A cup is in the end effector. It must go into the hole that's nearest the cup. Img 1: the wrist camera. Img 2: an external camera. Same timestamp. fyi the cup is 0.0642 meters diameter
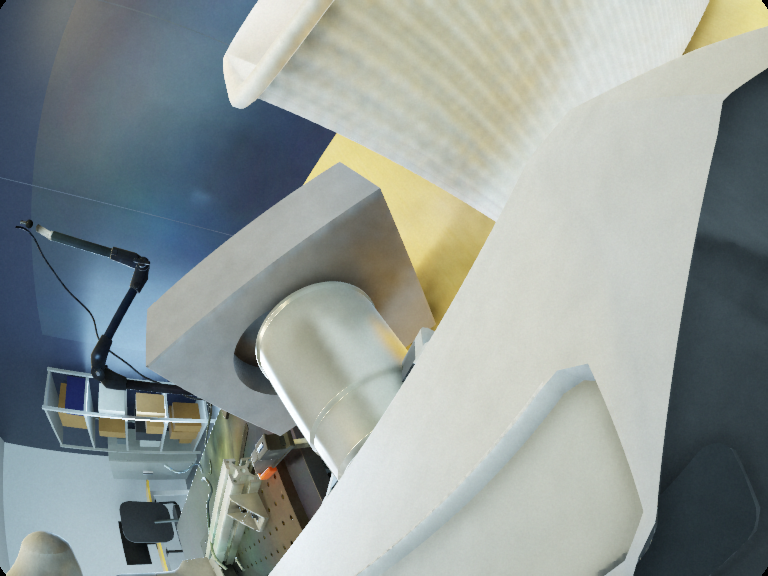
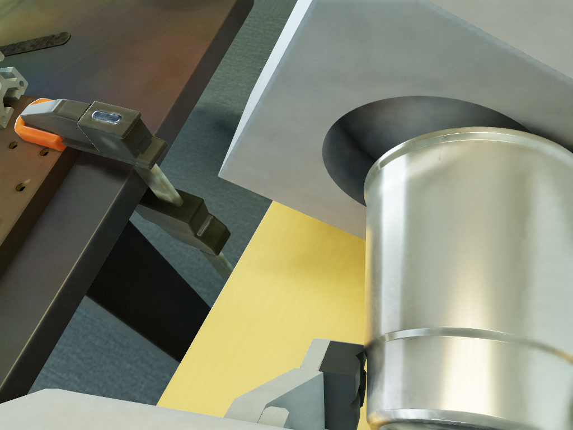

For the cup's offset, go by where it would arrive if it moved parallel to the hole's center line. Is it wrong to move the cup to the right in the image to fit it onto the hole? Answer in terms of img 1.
Yes
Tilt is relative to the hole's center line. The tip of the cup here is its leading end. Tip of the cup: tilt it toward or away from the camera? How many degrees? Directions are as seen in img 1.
Toward, 5°
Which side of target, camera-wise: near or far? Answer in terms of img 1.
Near.
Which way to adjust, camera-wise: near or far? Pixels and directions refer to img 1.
Far.
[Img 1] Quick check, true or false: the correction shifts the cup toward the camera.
False
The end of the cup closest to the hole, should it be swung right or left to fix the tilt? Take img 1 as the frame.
It should be swung right.
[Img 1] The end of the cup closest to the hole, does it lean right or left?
It leans left.
